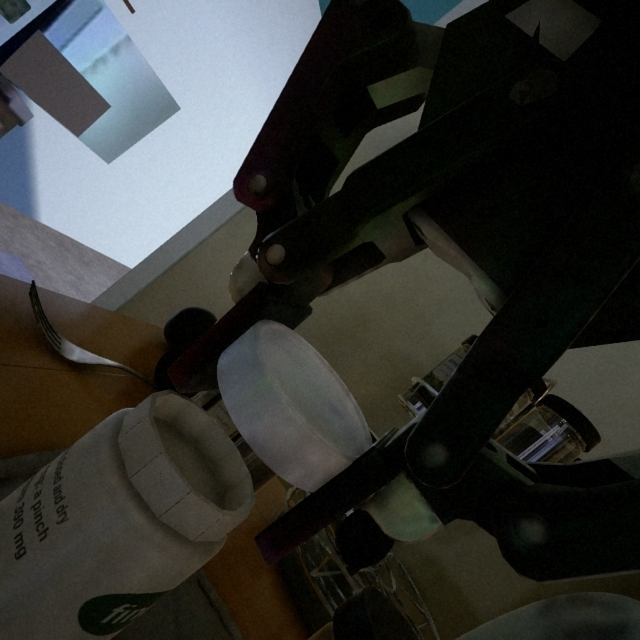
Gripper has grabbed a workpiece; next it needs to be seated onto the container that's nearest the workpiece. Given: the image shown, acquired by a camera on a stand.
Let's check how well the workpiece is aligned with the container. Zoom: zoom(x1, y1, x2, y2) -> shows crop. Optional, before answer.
zoom(110, 280, 430, 600)
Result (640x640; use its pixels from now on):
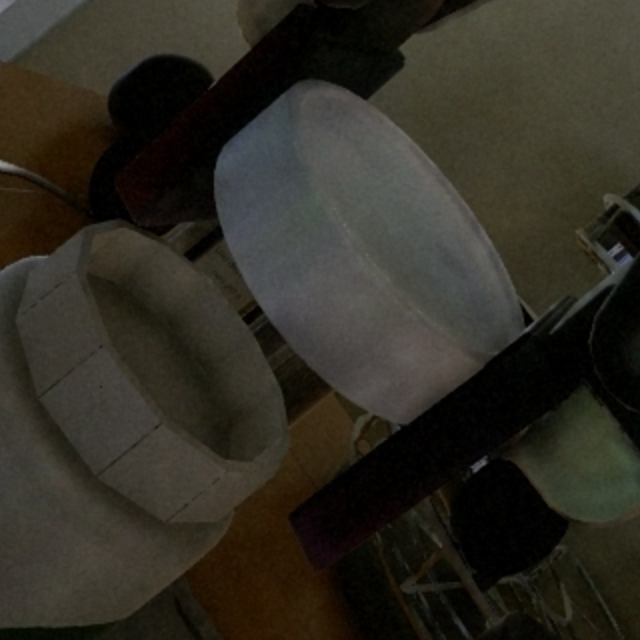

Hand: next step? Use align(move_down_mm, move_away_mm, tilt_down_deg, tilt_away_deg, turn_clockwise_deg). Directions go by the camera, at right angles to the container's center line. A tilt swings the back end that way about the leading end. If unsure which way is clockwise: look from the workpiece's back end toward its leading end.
align(-4.8, -4.1, 0, 13, 0)

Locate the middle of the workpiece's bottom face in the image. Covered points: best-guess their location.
(342, 267)

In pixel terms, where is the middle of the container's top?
(192, 338)

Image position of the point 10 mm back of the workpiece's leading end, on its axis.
(402, 218)

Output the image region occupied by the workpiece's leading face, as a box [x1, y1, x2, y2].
[212, 134, 454, 427]

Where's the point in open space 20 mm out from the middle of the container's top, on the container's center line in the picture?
(323, 231)

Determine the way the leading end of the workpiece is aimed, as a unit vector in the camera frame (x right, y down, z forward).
[-0.74, 0.64, 0.22]

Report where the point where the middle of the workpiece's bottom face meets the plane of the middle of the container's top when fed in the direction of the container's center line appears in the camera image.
(226, 362)

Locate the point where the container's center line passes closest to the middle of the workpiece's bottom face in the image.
(312, 240)

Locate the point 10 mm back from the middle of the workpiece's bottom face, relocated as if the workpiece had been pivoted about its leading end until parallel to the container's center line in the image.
(405, 215)
